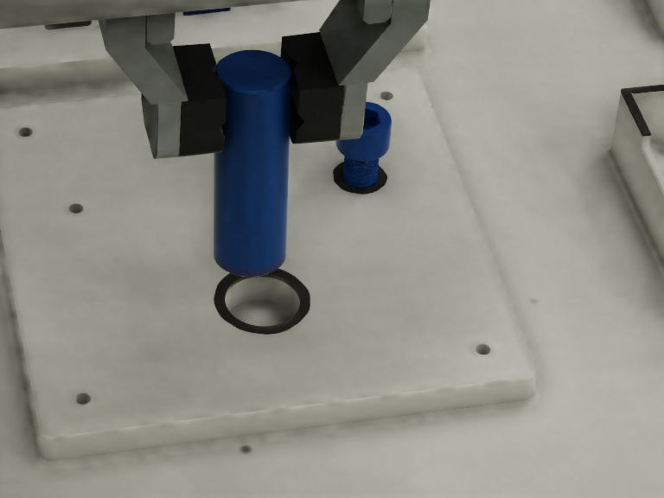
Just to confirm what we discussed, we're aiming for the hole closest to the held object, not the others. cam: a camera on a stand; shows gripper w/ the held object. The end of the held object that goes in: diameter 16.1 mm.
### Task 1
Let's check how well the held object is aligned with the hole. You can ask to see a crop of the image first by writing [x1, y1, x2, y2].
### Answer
[0, 0, 410, 410]
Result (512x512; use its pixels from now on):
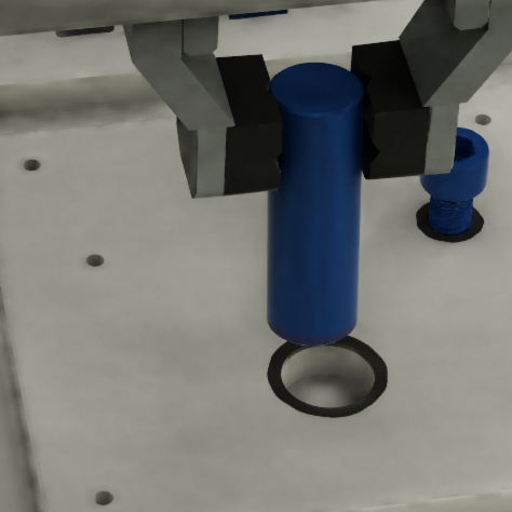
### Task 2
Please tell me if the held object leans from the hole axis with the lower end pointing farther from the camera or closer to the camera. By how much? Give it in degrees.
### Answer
Closer, 5 degrees
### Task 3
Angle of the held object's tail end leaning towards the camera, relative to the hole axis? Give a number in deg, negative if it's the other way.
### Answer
-5
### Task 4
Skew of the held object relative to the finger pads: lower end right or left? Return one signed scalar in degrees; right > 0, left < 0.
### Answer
1
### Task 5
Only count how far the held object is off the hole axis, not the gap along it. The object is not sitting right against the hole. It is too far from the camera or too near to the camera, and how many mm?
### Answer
Too near to the camera, by 4.7 mm.
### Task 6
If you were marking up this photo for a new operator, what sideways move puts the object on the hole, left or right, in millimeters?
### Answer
Right, 3.4 mm
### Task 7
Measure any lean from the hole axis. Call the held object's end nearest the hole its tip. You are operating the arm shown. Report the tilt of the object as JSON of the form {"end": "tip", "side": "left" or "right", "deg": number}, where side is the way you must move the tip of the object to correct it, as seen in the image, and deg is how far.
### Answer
{"end": "tip", "side": "left", "deg": 2}
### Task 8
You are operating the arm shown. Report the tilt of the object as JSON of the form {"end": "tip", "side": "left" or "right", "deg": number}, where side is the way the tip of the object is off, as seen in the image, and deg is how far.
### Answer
{"end": "tip", "side": "right", "deg": 2}
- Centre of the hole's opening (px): (328, 374)
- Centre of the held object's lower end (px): (312, 319)
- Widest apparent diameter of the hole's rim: 94 px
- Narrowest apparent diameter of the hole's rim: 65 px
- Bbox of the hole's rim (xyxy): [281, 342, 375, 407]
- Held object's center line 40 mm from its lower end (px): (314, 133)
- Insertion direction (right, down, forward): [-0.06, 0.73, 0.68]
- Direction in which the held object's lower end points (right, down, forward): [-0.03, 0.79, 0.62]
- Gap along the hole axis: 17.9 mm
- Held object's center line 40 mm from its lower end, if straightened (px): (320, 145)
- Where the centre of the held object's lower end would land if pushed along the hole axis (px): (308, 391)
